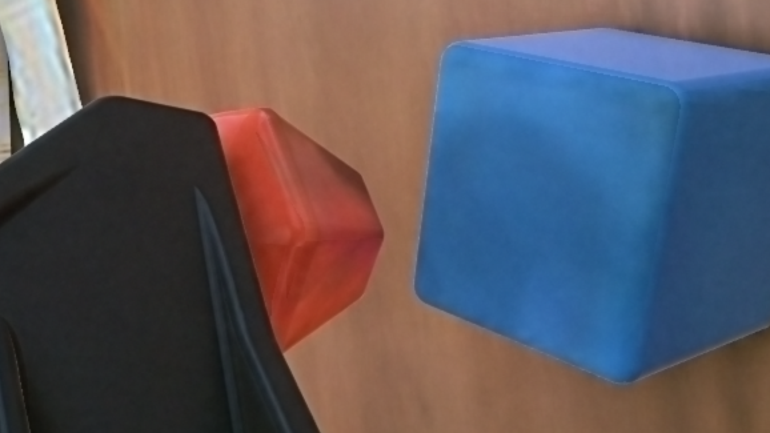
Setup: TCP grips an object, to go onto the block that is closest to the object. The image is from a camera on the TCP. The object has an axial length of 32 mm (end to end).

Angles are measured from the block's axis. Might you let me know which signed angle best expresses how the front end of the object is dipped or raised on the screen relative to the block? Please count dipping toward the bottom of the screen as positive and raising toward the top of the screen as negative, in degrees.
+10.2°
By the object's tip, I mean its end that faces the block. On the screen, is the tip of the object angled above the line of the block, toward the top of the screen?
No
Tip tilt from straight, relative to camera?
6.5° toward the camera.
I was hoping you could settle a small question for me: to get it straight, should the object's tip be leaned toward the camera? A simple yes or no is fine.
No
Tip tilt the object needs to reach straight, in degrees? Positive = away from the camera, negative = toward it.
+6.5°
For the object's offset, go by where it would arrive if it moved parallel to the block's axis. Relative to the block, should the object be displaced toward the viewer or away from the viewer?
Toward the viewer
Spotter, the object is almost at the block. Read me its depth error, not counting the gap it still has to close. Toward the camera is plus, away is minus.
-19 mm
